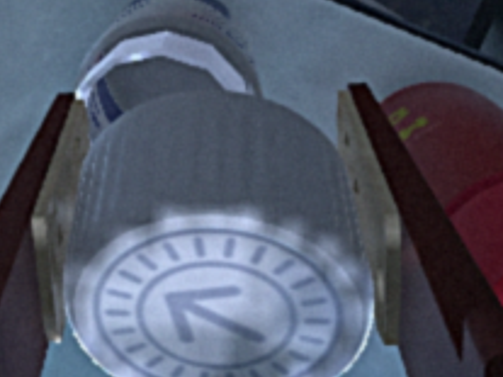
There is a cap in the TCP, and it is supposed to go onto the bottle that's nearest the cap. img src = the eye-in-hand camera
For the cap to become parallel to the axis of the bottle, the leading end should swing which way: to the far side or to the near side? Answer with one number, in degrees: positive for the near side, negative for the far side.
-23
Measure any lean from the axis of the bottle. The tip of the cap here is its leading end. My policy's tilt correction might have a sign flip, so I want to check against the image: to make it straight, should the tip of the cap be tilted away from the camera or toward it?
The tip should be tilted away from the camera.
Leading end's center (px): (212, 196)
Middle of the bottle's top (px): (158, 146)
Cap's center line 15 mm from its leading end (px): (214, 268)
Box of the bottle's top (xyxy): [63, 50, 256, 240]
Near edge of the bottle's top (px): (168, 50)
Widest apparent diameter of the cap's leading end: 271 px
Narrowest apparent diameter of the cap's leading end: 199 px
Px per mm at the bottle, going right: 4.9
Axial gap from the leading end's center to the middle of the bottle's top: 23.7 mm
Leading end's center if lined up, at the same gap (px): (148, 189)
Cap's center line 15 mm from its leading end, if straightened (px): (212, 234)
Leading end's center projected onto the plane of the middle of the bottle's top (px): (212, 151)
